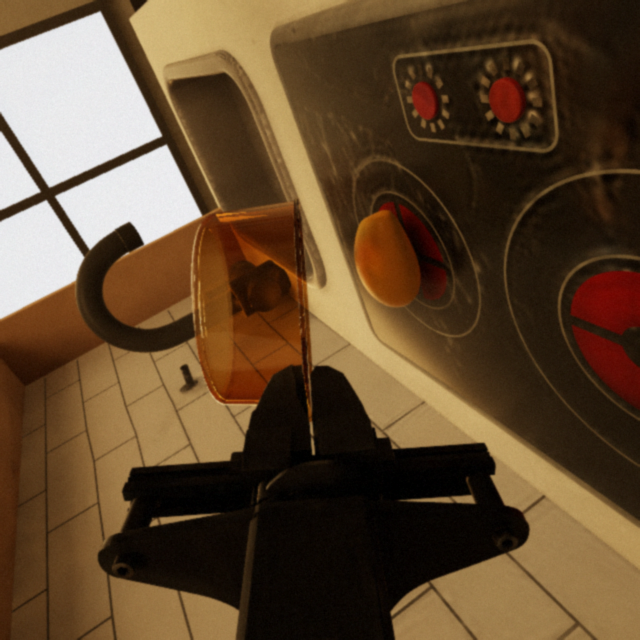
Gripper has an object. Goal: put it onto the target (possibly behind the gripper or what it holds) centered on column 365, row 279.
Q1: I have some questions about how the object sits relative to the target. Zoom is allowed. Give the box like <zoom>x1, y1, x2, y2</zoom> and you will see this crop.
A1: <zoom>110, 80, 500, 470</zoom>
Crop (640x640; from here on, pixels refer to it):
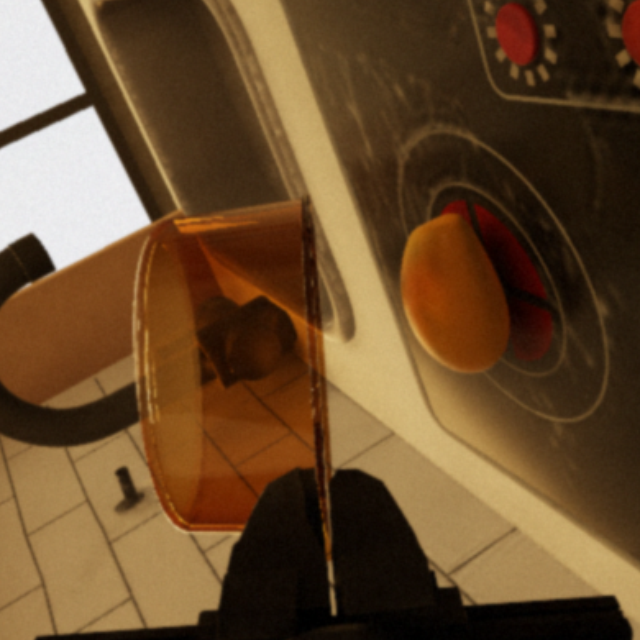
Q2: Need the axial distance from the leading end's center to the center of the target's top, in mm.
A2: 33 mm
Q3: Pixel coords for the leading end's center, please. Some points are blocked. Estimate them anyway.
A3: (322, 367)
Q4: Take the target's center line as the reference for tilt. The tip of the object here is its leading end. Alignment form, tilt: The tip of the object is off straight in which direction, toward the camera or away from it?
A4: The tip is off straight by 15° toward the camera.
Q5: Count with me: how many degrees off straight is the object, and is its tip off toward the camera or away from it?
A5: 15 degrees, toward the camera.
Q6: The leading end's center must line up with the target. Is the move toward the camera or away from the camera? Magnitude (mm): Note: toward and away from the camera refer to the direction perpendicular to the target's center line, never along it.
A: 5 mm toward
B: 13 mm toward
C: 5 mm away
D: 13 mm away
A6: D
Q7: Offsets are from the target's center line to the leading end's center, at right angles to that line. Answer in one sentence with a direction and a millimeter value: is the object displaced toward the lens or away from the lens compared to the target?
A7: It is displaced 13 mm toward the lens.
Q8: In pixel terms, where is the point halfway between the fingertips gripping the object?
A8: (327, 518)
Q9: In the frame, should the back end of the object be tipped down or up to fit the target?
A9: down
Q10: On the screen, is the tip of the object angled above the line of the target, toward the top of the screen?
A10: No
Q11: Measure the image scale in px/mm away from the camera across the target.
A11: 1.3
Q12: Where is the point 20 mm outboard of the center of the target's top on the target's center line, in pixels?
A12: (359, 363)
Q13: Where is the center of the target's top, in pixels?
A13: (419, 327)
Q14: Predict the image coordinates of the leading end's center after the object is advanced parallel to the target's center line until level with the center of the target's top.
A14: (427, 305)
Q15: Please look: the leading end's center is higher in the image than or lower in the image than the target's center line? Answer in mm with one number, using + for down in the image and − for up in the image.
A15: -4
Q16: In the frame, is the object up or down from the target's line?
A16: It's up from the line in the frame.
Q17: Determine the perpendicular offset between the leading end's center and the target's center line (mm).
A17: 14 mm
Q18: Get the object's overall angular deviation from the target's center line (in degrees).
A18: 30 deg
